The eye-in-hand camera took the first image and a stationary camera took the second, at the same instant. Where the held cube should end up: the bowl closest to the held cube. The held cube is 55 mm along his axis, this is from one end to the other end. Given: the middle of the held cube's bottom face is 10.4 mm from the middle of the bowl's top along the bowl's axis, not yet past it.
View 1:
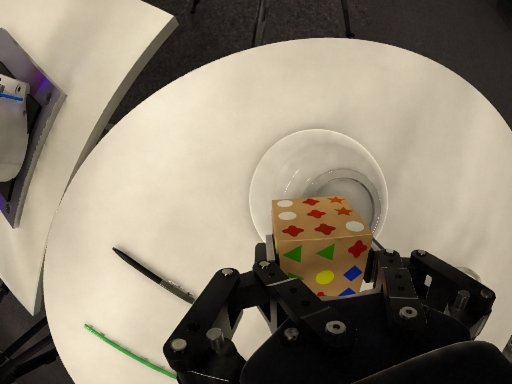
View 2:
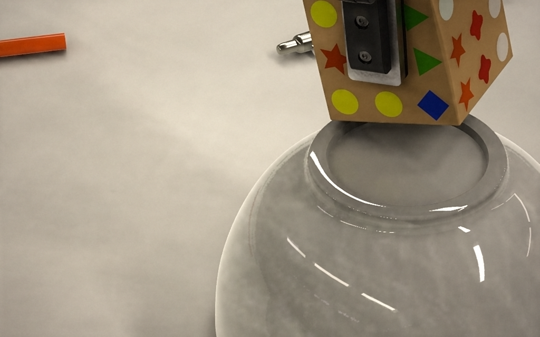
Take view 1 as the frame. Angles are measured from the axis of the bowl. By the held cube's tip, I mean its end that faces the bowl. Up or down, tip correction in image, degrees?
Down 15°
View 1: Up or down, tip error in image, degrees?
Up 15°
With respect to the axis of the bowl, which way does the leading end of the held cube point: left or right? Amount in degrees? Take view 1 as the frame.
1 degree right
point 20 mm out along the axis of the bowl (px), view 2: (407,118)
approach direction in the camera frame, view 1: [-0.01, -0.13, 0.99]
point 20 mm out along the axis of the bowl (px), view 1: (350,219)
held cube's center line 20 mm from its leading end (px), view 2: (412,43)
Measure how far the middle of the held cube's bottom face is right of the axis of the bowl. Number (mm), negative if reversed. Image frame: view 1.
-31
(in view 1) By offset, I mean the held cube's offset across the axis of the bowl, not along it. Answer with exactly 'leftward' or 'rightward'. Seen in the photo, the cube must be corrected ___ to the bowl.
rightward
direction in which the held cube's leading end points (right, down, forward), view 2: [0.24, 0.85, 0.47]
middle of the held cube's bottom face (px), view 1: (307,229)
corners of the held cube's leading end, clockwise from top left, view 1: (271,199), (343,194), (336,254), (273,259)
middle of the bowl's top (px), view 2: (406,162)
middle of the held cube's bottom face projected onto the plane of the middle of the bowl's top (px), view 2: (423,112)
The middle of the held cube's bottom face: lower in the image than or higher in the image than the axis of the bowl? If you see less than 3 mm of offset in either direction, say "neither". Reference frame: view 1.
lower
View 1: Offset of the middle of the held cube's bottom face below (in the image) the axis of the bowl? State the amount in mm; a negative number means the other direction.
9
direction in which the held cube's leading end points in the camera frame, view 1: [0.00, -0.38, 0.93]
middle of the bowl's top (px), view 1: (341,213)
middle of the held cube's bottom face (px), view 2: (423,89)
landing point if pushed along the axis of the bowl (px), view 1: (304,225)
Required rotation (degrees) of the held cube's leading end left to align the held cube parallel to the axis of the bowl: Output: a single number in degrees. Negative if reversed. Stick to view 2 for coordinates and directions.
13
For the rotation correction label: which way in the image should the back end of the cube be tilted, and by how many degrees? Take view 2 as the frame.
Right, 13°
